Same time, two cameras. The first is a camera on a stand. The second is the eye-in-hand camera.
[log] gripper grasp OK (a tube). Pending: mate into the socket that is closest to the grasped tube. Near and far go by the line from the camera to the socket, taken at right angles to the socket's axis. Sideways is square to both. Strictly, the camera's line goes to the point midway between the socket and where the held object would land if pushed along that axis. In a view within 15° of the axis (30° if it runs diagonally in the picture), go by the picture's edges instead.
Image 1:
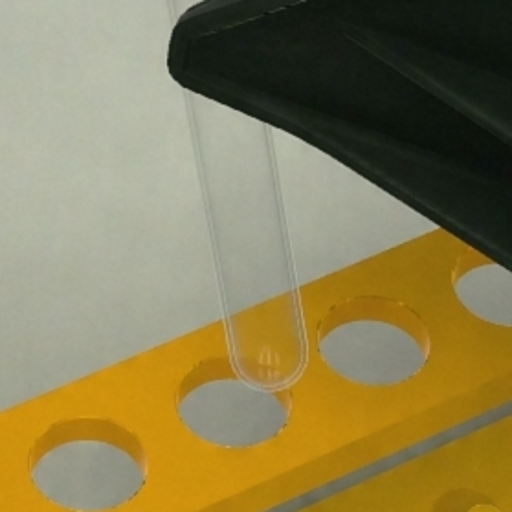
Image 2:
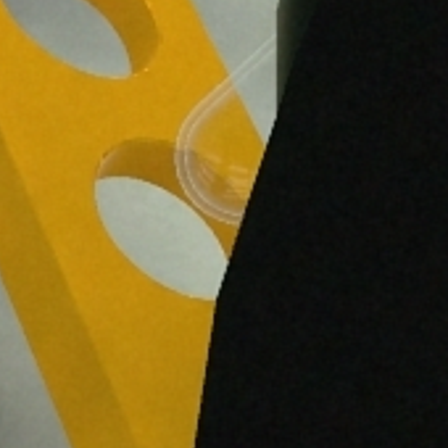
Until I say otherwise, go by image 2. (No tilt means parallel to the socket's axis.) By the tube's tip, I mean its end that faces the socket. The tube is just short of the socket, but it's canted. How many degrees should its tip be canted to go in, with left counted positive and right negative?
-6°
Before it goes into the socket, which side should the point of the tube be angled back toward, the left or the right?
It should be angled back toward the right.
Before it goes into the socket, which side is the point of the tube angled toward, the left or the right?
It's angled toward the left.
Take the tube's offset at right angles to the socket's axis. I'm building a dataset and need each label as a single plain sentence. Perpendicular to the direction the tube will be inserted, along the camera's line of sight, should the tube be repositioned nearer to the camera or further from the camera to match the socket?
It should be repositioned further from the camera.
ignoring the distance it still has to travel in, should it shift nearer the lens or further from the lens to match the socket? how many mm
further from the lens, 7.8 mm
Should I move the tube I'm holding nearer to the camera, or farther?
I should move it farther.
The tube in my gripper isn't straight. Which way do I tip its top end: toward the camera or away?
Toward the camera.
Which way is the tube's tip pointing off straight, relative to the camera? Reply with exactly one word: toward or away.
toward
